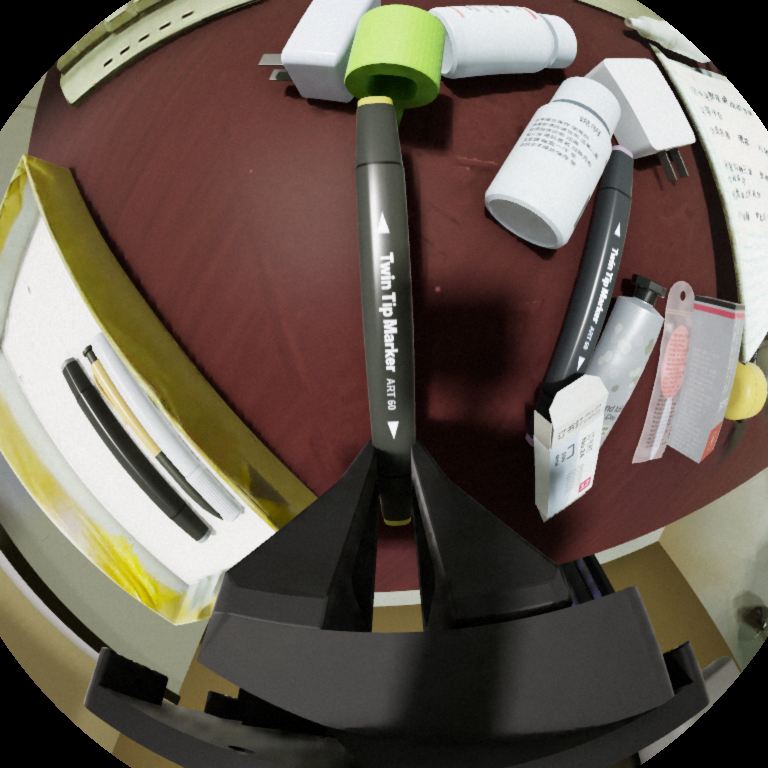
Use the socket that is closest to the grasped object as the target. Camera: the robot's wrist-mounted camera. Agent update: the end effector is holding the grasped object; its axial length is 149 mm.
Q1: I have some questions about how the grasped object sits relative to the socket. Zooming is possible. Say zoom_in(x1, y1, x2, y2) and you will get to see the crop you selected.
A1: zoom_in(290, 0, 520, 230)
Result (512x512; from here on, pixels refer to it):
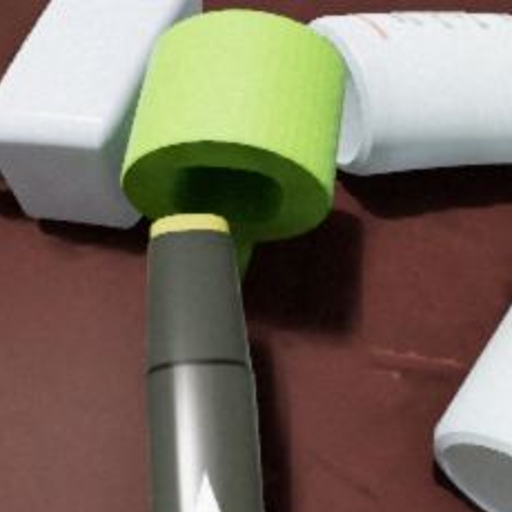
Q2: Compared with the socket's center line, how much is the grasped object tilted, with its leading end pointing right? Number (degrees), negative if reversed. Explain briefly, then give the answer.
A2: Leading end at [189, 230]
30 mm back along its center line: [201, 410]
If it were straight, that would be at [160, 411]
The difference has a component of 40.3 px right
At about 7.44 px/mm, that's 40.3 / 7.44 = 5.4 mm
Its rear end leans asin(5.4 / 30) = 10° that way, so its leading end points left
Final answer: -10
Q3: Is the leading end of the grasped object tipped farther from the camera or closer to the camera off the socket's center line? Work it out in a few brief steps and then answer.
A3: If it were straight, the grasped object would be seen about 60° from end-on
It's seen about 58° from end-on
Its rear end leans 60 - 58 = 2° closer to the camera, so its leading end points farther from the camera
Final answer: farther
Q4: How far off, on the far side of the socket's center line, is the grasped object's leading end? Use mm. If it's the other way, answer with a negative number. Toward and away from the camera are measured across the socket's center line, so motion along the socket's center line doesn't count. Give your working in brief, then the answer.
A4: Leading end at [189, 230], socket at [225, 196]
Gap along the axis ≈ 4.8 mm
Pushed straight in, it lands at [194, 205]
Its miss has a component of 13.4 px farther from the camera
Scale that way ≈ 3.34 px/mm
Offset = 13.4 / 3.34 = 4.0 mm
Final answer: 4.0
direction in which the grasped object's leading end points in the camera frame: [-0.06, -0.95, -0.32]
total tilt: 11°
